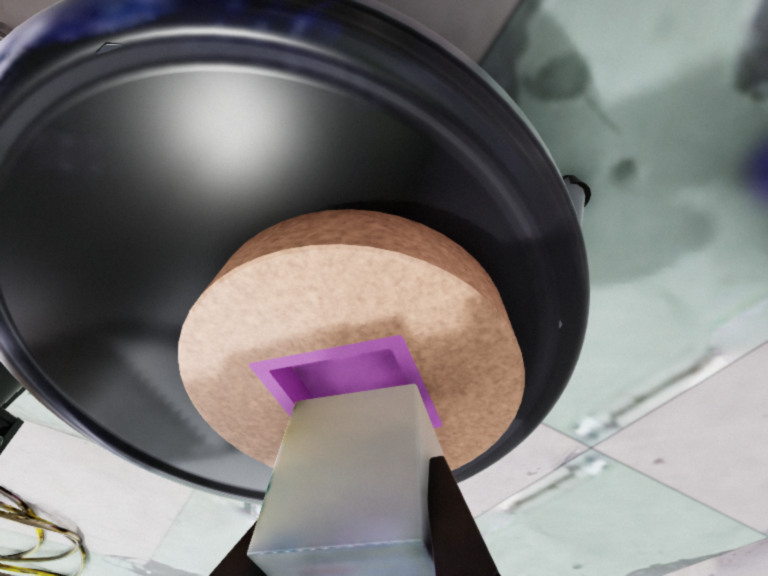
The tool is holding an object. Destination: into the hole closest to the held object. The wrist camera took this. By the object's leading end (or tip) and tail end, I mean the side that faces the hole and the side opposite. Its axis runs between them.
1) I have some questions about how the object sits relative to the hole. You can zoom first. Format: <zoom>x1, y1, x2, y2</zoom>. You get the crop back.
<zoom>220, 236, 560, 576</zoom>
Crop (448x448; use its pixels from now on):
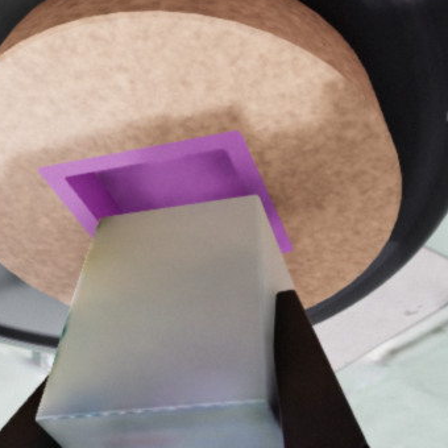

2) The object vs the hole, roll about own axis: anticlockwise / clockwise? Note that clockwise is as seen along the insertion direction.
clockwise

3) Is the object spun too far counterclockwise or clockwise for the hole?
Clockwise

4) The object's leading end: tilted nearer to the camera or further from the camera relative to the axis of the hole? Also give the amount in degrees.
4 deg further

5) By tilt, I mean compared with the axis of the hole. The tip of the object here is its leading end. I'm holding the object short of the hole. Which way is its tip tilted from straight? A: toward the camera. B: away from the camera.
B

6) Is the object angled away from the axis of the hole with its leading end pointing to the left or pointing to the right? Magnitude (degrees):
1 deg right

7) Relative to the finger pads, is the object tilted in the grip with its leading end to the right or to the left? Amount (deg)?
0 deg

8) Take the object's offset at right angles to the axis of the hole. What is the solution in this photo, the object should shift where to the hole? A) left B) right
A

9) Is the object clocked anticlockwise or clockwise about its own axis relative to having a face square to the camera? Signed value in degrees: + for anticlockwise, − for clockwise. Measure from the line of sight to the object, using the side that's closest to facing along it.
+21

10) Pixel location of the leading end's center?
(200, 253)

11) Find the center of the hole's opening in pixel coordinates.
(171, 211)

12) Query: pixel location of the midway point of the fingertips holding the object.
(204, 314)

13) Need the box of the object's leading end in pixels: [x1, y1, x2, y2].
[99, 187, 294, 307]

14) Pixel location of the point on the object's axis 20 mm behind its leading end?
(193, 333)

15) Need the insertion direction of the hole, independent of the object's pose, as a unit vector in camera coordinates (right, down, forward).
[0.04, -0.55, 0.83]

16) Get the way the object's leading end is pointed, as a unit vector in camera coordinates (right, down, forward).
[0.05, -0.50, 0.87]

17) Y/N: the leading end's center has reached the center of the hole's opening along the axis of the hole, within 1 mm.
no

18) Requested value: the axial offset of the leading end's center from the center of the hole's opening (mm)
11.6

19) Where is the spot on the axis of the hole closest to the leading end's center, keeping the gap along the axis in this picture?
(166, 250)

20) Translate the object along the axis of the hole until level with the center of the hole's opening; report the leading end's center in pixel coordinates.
(203, 214)

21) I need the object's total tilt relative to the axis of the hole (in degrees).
4
